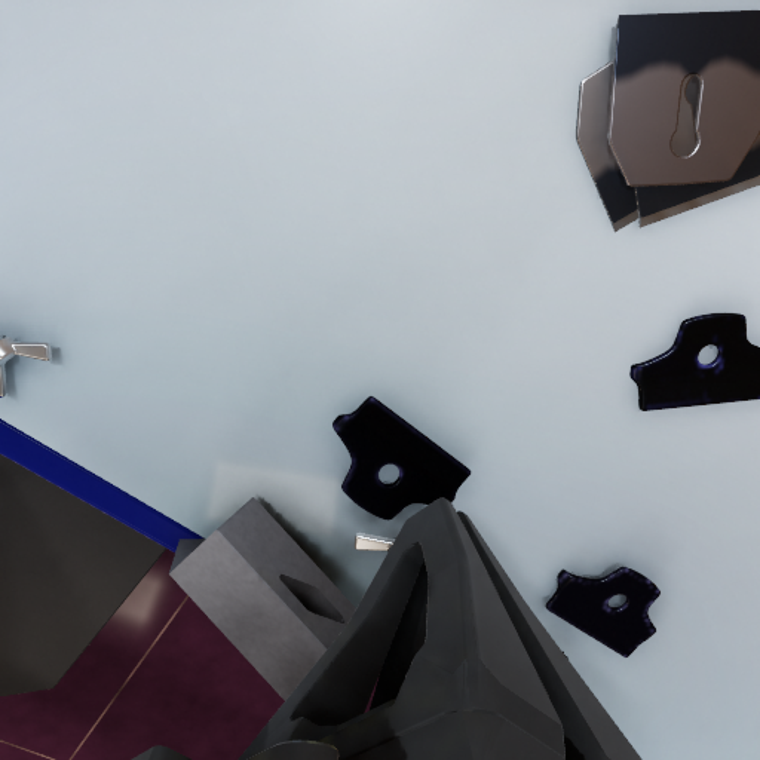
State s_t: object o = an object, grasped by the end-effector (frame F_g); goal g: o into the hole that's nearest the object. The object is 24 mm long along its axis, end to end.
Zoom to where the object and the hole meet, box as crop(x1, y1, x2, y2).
crop(260, 520, 450, 710)
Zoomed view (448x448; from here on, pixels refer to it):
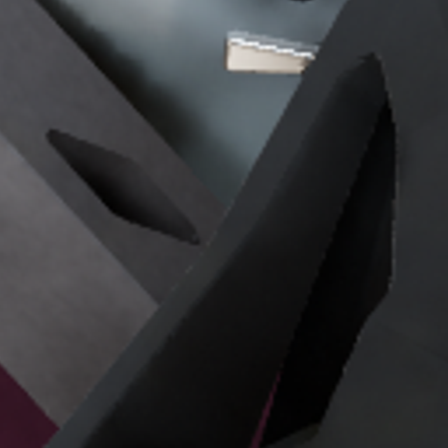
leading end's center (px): [282, 112]
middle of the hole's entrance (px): [125, 187]
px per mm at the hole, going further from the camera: 5.7
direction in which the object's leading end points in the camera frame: [-0.68, 0.59, 0.42]
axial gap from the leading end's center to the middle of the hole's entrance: 27.6 mm
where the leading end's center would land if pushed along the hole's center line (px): [141, 214]

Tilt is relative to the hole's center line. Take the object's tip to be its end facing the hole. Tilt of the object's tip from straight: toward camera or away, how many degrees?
Toward, 3°

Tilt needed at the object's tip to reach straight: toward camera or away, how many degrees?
Away, 3°
